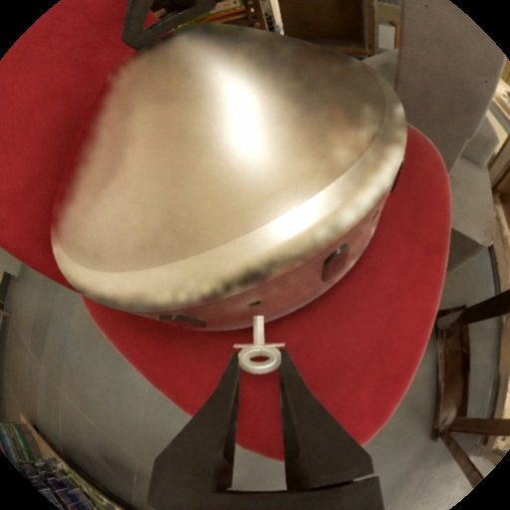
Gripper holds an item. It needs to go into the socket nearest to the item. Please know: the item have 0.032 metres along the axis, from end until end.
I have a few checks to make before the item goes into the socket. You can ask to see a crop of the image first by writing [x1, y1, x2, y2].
[230, 270, 330, 370]
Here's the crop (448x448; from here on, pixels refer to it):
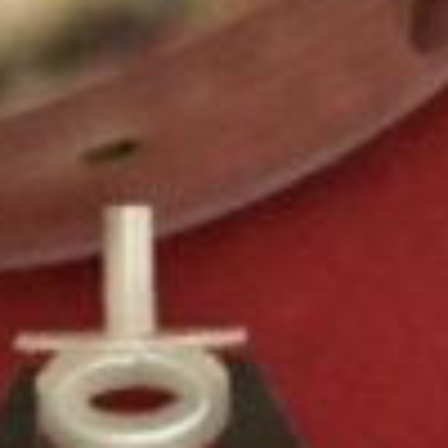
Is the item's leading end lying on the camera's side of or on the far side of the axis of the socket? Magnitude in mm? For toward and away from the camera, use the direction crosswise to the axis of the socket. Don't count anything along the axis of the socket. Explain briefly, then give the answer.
Leading end at (126, 207), socket at (111, 154)
Gap along the axis ≈ 5.1 mm
Pushed straight in, it lands at (114, 169)
Its miss has a component of 14.9 px away from the camera
Scale that way ≈ 1.95 px/mm
Offset = 14.9 / 1.95 = 7.6 mm
Final answer: far side, 7.6 mm
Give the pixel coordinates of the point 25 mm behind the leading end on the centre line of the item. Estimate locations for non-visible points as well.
(133, 413)
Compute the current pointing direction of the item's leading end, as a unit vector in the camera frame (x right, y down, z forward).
[-0.03, -0.93, 0.36]
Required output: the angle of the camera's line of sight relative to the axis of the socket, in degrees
76 deg
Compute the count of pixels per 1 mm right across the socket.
8.8
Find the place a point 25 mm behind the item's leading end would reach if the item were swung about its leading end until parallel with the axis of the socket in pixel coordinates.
(191, 405)
